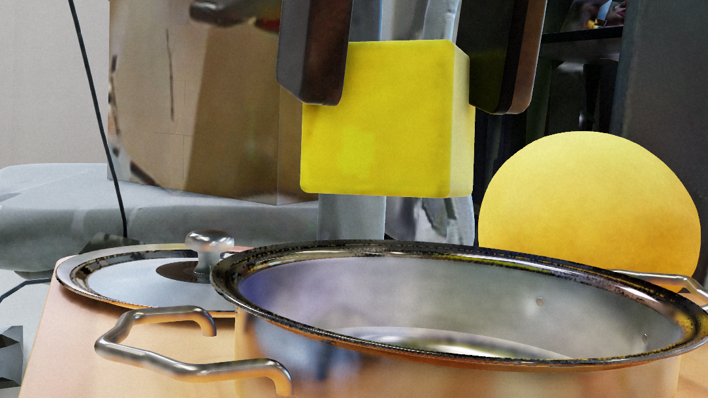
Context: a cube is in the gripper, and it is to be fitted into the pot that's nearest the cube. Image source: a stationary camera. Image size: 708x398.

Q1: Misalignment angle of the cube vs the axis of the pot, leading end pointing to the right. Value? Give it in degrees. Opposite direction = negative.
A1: 2
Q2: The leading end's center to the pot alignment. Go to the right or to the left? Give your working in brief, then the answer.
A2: Leading end at [389, 194], pot at [449, 283]
Gap along the axis ≈ 18.7 mm
Pushed straight in, it lands at [383, 285]
Its miss has a component of 65.9 px to the left
Scale that way ≈ 4.88 px/mm
Offset = 65.9 / 4.88 = 13.5 mm
Answer: Right
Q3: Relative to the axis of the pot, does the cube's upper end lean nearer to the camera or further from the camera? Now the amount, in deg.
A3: 5° further
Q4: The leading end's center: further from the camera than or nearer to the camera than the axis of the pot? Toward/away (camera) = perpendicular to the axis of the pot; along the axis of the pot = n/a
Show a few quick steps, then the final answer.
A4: Leading end at [389, 194], pot at [449, 283]
Gap along the axis ≈ 18.7 mm
Pushed straight in, it lands at [383, 285]
Its miss has a component of 7.4 px nearer to the camera
Scale that way ≈ 1.05 px/mm
Offset = 7.4 / 1.05 = 7.0 mm
Answer: Nearer
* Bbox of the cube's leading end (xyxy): [297, 191, 473, 198]
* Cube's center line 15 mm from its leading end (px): [392, 121]
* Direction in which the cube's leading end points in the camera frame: [-0.03, 1.00, -0.01]
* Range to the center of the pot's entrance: 18.2 cm
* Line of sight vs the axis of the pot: 78°
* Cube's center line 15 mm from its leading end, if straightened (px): [394, 121]
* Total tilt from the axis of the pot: 6°
